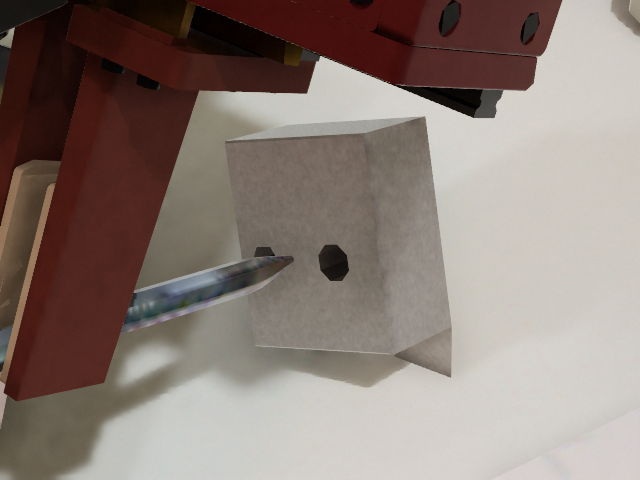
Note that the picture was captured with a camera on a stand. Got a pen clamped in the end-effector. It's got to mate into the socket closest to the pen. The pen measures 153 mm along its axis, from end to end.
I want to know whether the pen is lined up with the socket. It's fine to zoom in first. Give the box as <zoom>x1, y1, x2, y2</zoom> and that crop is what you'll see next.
<zoom>180, 160, 350, 330</zoom>
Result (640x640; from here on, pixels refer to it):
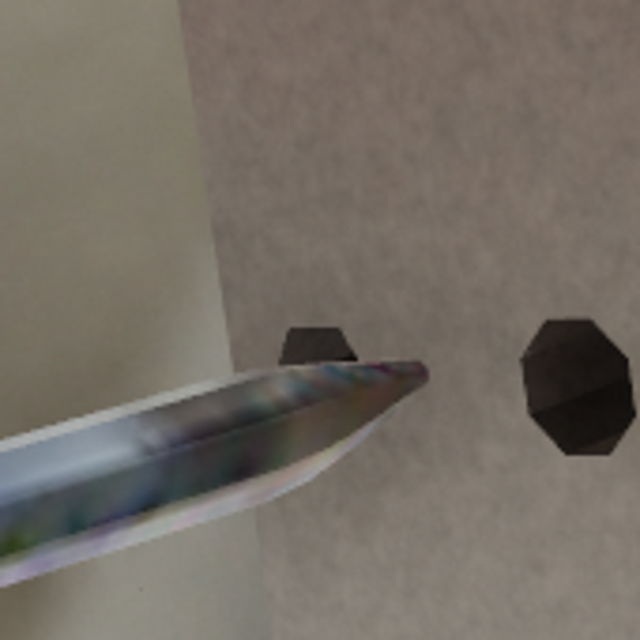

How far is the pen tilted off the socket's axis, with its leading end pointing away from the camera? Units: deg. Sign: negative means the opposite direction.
0.3

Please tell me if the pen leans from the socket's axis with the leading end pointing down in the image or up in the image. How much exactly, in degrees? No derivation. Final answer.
0.0°

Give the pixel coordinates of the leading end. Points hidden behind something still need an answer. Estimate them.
[422, 371]

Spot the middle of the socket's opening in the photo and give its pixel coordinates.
[577, 387]

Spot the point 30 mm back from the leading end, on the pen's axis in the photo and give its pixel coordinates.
[94, 491]

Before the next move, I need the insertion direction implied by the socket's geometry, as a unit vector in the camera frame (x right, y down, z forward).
[0.61, -0.22, 0.76]

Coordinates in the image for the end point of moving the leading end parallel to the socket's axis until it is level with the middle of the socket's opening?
[563, 320]

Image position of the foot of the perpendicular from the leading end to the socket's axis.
[437, 440]
